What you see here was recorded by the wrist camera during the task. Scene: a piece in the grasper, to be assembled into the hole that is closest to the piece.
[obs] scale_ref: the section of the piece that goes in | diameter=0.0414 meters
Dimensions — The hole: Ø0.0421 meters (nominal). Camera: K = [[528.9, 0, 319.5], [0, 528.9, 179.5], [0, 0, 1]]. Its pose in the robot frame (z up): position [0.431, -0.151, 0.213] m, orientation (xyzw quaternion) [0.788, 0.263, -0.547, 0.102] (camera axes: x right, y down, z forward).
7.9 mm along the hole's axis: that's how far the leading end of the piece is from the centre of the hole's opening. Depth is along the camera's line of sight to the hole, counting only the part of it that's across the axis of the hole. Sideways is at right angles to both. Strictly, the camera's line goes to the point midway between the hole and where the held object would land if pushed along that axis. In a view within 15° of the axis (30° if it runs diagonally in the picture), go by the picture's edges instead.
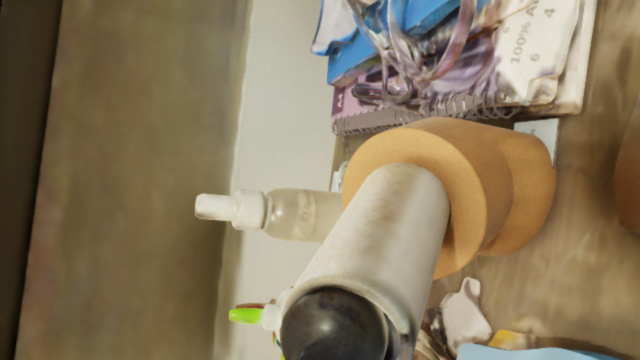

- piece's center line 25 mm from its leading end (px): (393, 228)

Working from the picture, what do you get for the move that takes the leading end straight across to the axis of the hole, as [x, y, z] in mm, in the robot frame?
[-0.1, -3.9, 0.1]

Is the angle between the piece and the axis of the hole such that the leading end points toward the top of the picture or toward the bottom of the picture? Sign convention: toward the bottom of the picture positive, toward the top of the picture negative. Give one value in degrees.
-15

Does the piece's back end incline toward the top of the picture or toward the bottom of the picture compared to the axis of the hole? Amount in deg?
15° down

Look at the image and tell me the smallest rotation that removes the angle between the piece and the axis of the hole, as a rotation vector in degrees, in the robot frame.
[0, -18, 0]
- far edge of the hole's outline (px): (375, 225)
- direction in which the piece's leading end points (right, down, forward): [0.30, -0.36, 0.88]
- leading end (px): (403, 204)
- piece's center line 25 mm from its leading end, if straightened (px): (377, 219)

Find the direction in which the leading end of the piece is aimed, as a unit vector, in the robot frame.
[-0.82, 0.00, -0.57]

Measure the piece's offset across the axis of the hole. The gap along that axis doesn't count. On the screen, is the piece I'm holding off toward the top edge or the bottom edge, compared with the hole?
top

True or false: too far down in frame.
False

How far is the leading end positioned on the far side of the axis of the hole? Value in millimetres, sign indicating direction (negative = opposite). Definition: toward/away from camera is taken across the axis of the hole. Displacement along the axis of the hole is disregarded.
-3.4

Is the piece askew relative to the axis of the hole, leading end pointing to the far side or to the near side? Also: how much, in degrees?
9° to the far side

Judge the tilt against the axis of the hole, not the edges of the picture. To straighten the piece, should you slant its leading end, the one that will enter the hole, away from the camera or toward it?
toward
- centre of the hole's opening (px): (407, 206)
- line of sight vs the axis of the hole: 30°
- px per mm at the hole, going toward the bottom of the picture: 2.2
